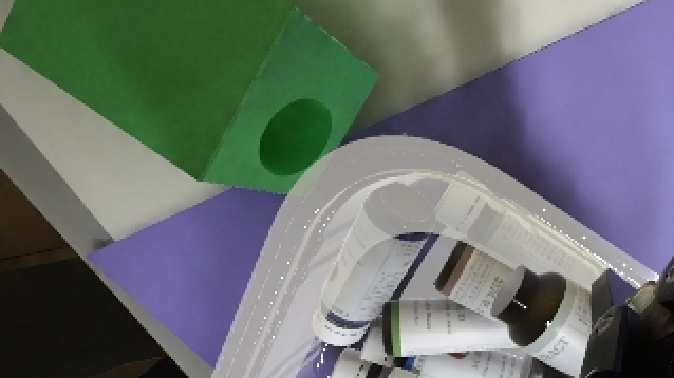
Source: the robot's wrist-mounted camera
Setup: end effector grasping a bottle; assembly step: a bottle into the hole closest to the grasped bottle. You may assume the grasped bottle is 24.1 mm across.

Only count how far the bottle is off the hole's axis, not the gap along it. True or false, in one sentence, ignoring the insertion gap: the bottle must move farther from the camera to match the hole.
True, it must move farther from the camera.
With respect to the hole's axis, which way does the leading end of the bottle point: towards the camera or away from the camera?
towards
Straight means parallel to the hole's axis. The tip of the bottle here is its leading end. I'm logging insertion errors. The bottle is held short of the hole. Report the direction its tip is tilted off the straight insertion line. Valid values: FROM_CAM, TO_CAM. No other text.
TO_CAM
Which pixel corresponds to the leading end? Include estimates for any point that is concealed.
(507, 290)
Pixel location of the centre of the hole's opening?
(298, 138)
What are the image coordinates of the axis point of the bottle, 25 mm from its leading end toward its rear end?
(578, 333)
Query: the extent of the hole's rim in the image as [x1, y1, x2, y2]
[258, 98, 331, 176]
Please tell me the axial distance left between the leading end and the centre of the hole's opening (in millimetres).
73.8 mm
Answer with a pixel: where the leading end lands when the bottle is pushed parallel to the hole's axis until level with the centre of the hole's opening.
(265, 120)
